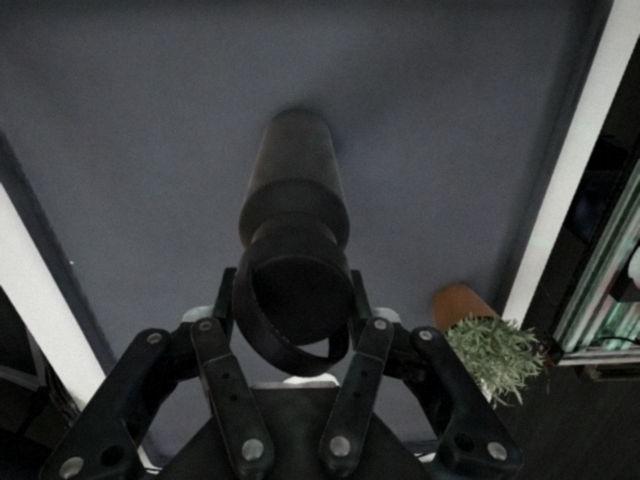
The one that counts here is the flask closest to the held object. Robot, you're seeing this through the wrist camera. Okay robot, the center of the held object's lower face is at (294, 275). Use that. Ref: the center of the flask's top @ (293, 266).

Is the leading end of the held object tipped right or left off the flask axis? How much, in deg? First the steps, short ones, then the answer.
Leading end at (294, 275)
50 mm back along its center line: (294, 350)
If it were straight, that would be at (292, 350)
The difference has a component of 1.5 px right
At about 2.38 px/mm, that's 1.5 / 2.38 = 0.6 mm
Its tail end leans asin(0.6 / 50) = 1° that way, so its leading end points left
Final answer: left, 1°
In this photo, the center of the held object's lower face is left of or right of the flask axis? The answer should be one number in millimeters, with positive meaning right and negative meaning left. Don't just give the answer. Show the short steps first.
Leading end at (294, 275), flask at (293, 266)
Gap along the axis ≈ 13.3 mm
Pushed straight on, it lands at (294, 261)
Its miss has a component of 0.5 px right
Scale that way ≈ 1.76 px/mm
Offset = 0.5 / 1.76 = 0.3 mm
Final answer: +0.3
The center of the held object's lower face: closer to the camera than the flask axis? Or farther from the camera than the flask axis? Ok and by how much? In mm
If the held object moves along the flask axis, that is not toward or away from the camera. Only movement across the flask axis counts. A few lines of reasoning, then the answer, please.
Leading end at (294, 275), flask at (293, 266)
Gap along the axis ≈ 13.3 mm
Pushed straight on, it lands at (294, 261)
Its miss has a component of 4.9 px closer to the camera
Scale that way ≈ 1.41 px/mm
Offset = 4.9 / 1.41 = 3.5 mm
Final answer: closer, 3.5 mm
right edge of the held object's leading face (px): (349, 276)
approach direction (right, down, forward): [-0.05, -0.54, 0.84]
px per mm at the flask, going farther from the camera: 1.4
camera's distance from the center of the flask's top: 20.8 cm
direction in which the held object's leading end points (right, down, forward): [-0.06, -0.54, 0.84]
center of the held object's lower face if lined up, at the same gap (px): (293, 280)
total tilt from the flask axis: 1°
